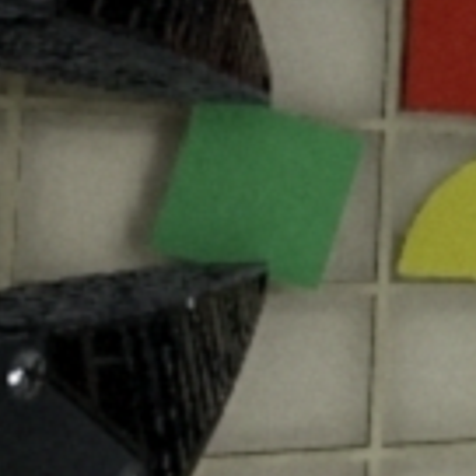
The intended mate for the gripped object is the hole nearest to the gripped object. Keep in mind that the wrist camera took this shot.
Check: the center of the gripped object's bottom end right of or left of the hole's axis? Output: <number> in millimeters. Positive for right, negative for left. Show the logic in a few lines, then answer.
Leading end at (256, 191), hole at (301, 203)
Gap along the axis ≈ 15.4 mm
Pushed straight in, it lands at (248, 190)
Its miss has a component of 53.0 px left
Scale that way ≈ 6.02 px/mm
Offset = 53.0 / 6.02 = 8.8 mm
So: -8.8
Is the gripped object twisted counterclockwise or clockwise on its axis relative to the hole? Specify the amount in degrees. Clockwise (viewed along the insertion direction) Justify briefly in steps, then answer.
Across its leading end, its midline runs from (230, 269) to (281, 115)
Matched to the hole, that would run from (252, 272) to (260, 111)
So it's rolled about 15° clockwise
So: clockwise, 15°
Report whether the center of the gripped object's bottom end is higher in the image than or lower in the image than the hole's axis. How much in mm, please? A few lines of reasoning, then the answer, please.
Leading end at (256, 191), hole at (301, 203)
Gap along the axis ≈ 15.4 mm
Pushed straight in, it lands at (248, 190)
Its miss has a component of 13.9 px up in the image
Scale that way ≈ 5.64 px/mm
Offset = 13.9 / 5.64 = 2.5 mm
So: higher, 2.5 mm
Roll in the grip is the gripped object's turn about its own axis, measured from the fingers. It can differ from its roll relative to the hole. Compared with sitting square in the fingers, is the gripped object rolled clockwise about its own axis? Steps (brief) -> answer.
Across its leading end, its midline runs from (230, 269) to (281, 115)
Square in the fingers, that would run from (254, 271) to (258, 111)
So it's rolled about 16° clockwise
So: yes
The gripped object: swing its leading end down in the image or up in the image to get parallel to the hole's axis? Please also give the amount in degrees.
Unclear from this view: somewhere between 22° up and 9° down. I'd look again from closer, or from another side.
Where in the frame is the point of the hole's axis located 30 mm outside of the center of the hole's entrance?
(325, 207)
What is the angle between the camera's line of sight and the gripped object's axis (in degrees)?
11°
